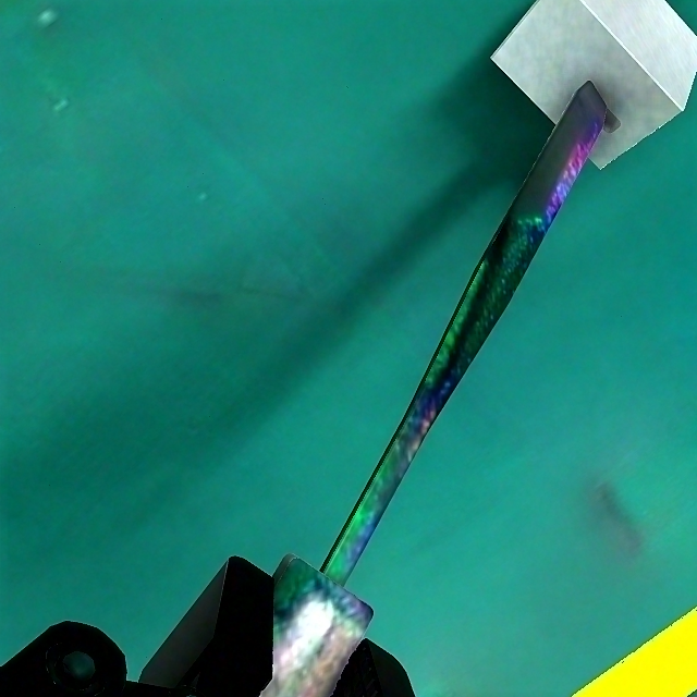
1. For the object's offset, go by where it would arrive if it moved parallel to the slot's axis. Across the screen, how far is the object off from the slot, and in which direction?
3 mm to the left
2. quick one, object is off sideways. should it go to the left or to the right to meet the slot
to the right
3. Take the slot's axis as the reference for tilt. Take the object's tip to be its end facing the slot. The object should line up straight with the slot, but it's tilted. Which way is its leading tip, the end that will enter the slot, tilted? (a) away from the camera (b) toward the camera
b
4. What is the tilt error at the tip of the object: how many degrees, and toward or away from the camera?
4° toward the camera
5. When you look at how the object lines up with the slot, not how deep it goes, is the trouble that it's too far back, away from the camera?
No
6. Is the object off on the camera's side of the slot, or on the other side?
the camera's side
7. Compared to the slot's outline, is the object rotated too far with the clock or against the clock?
with
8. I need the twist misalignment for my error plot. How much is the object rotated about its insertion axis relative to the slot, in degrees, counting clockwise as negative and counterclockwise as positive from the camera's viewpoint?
-11°
